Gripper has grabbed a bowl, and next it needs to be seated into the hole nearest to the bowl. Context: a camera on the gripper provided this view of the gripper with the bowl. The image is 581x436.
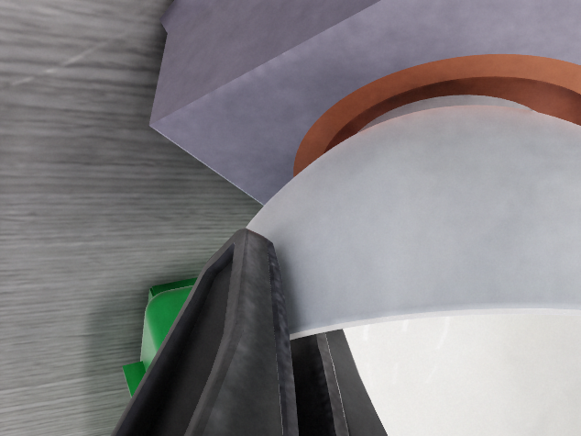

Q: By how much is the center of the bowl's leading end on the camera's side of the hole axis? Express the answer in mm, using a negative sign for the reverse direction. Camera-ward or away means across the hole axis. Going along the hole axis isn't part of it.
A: 8
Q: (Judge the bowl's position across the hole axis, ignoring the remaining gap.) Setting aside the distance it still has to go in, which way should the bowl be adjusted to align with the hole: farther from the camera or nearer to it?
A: Farther
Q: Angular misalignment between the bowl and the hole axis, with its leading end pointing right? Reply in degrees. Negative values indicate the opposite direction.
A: 1
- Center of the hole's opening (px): (462, 178)
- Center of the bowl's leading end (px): (447, 164)
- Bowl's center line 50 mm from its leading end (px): (461, 346)
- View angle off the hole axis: 56°
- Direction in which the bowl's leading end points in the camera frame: [0.06, -0.86, 0.51]
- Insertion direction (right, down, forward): [0.05, -0.86, 0.51]
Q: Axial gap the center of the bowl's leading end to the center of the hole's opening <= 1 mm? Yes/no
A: Yes
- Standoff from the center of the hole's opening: 0 mm
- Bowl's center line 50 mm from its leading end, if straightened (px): (464, 346)
